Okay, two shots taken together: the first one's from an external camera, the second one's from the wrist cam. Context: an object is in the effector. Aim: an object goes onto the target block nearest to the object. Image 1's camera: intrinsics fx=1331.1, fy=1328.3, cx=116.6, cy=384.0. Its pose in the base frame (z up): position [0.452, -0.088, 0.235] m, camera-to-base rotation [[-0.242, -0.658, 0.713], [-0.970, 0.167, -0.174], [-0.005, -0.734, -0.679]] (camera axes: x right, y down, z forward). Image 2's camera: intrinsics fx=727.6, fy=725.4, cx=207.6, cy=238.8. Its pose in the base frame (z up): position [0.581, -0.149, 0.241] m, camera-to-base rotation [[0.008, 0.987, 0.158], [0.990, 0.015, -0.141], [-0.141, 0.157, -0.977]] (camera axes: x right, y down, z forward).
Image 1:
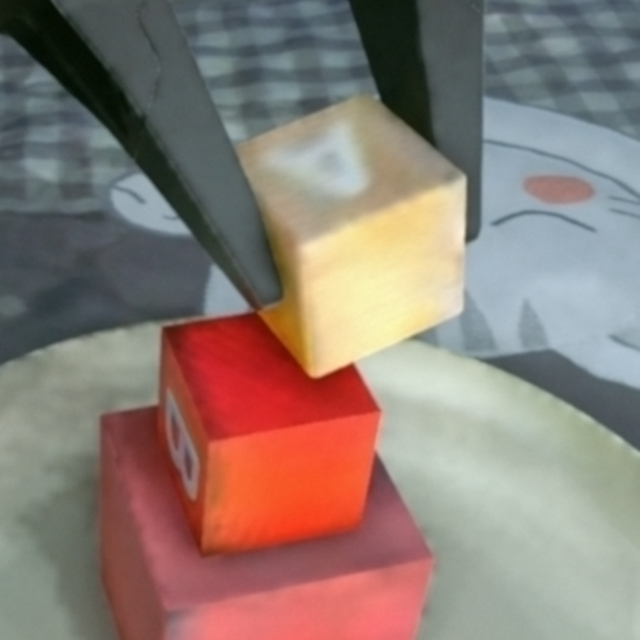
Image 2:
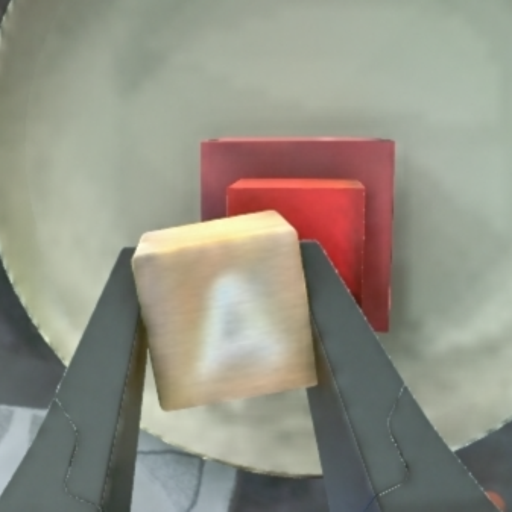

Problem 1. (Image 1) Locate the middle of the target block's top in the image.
[267, 367]

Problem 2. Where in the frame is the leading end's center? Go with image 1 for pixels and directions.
[345, 299]

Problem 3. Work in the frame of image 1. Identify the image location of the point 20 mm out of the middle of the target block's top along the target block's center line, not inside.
[276, 274]

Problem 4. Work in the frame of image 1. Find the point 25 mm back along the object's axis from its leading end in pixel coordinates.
[337, 183]

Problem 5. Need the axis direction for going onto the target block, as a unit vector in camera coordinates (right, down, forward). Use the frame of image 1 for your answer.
[0.00, 0.73, 0.68]

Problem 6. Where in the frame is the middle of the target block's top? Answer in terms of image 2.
[294, 255]

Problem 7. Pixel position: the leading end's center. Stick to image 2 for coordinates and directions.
[220, 286]

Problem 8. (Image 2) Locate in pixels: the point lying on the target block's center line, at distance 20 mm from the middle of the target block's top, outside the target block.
[291, 273]

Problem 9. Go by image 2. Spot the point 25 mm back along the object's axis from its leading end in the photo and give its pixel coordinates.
[226, 317]

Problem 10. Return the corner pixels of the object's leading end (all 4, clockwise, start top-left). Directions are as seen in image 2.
[140, 232], [276, 208], [297, 339], [165, 362]

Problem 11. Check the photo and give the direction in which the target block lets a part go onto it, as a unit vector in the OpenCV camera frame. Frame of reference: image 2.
[0.14, -0.16, 0.98]

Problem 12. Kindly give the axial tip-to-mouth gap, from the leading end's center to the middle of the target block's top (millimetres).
7.3 mm

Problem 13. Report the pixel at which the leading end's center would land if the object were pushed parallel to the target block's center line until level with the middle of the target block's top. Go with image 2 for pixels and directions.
[224, 279]

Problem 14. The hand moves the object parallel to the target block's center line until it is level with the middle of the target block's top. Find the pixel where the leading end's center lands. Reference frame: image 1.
[340, 331]

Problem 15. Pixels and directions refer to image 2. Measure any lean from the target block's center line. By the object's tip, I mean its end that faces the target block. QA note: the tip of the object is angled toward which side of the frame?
Left

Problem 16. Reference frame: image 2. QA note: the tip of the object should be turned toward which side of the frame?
Right

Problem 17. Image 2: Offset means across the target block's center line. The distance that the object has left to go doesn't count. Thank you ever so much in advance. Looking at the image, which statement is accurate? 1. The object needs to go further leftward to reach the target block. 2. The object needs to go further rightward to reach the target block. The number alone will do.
2

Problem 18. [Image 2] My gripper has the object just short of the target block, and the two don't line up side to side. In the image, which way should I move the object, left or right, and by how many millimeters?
Right, 15.4 mm

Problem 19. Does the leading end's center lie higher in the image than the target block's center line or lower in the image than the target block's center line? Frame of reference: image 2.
lower

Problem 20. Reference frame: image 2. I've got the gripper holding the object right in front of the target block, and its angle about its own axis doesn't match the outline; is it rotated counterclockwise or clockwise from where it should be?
It's rotated 9° counterclockwise from where it should be.

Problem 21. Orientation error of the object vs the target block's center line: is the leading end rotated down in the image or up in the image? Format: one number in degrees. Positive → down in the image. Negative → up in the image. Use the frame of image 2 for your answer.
0

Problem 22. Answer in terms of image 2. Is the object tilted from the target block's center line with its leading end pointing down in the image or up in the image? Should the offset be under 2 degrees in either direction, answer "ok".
ok

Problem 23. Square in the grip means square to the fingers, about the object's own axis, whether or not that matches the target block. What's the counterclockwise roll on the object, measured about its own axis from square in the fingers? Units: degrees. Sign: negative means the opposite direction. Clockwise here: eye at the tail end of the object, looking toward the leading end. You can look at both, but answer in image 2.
8

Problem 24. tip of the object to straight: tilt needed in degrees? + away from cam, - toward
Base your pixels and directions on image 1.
-4°

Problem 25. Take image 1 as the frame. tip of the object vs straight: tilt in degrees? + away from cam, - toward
+4°
